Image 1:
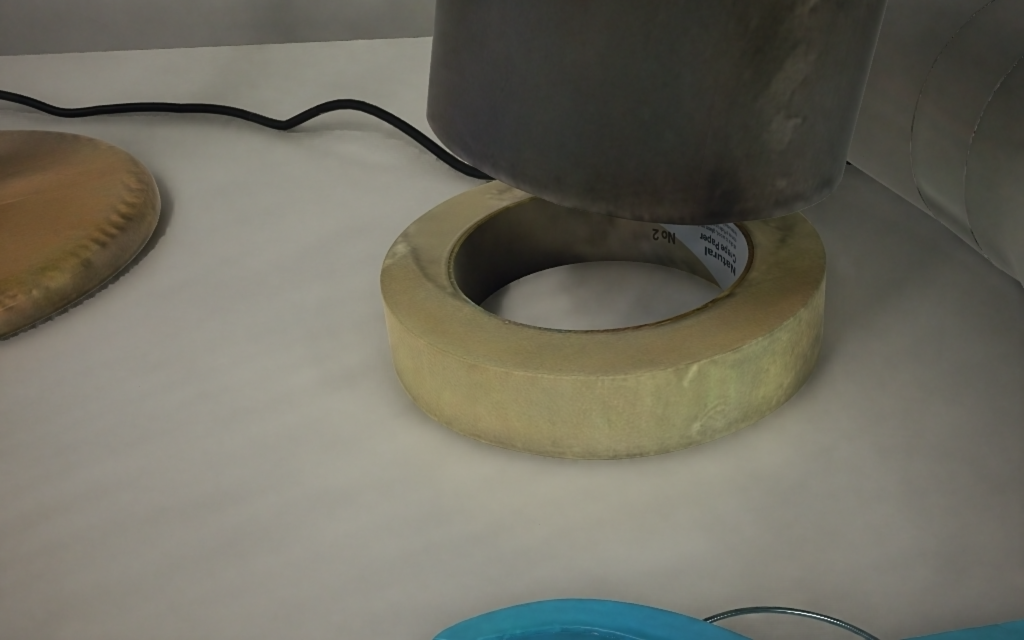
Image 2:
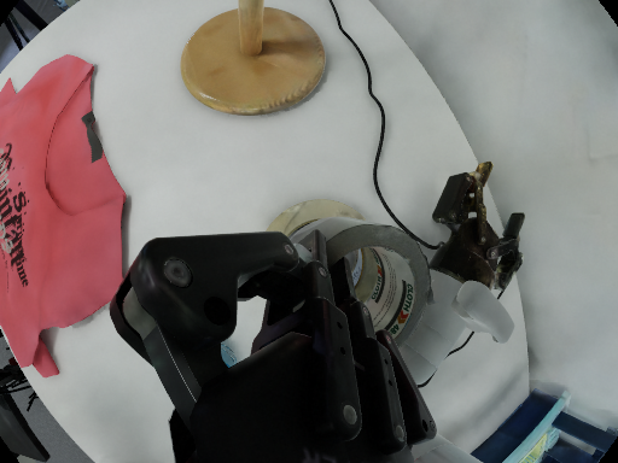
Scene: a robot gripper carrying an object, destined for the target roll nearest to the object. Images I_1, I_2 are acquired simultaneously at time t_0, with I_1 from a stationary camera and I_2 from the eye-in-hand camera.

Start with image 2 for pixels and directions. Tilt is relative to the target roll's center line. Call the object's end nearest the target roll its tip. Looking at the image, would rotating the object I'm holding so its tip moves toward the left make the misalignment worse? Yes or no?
Yes
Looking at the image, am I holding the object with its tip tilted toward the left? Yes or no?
Yes
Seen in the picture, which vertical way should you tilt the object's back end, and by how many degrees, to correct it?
Up, 8°
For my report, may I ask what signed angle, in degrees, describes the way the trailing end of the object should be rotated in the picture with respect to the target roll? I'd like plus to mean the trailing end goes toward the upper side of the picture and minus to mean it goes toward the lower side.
+8°
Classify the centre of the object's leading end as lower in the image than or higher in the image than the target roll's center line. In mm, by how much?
Lower, 10.8 mm
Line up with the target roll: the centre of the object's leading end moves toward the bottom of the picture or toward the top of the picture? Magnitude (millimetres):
Up, 10.8 mm
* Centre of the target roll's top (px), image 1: (598, 251)
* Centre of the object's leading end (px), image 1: (634, 136)
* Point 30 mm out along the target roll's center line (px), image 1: (592, 146)
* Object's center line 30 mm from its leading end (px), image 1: (654, 15)
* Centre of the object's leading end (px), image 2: (335, 282)
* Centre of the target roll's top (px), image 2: (322, 263)
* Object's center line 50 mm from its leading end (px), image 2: (367, 308)
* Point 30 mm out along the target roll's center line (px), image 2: (330, 268)
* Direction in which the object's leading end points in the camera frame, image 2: [-0.30, -0.14, 0.94]
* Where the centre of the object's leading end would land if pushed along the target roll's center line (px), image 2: (324, 275)
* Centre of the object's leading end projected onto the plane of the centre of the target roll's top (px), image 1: (638, 256)
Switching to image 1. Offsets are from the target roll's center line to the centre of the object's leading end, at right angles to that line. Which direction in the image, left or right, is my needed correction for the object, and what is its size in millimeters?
Left, 10.5 mm
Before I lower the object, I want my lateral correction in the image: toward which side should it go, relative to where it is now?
The left.
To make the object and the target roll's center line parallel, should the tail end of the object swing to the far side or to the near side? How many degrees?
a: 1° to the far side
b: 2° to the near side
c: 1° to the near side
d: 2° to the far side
b
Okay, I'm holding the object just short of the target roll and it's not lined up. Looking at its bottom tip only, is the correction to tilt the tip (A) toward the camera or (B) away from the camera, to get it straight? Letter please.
B
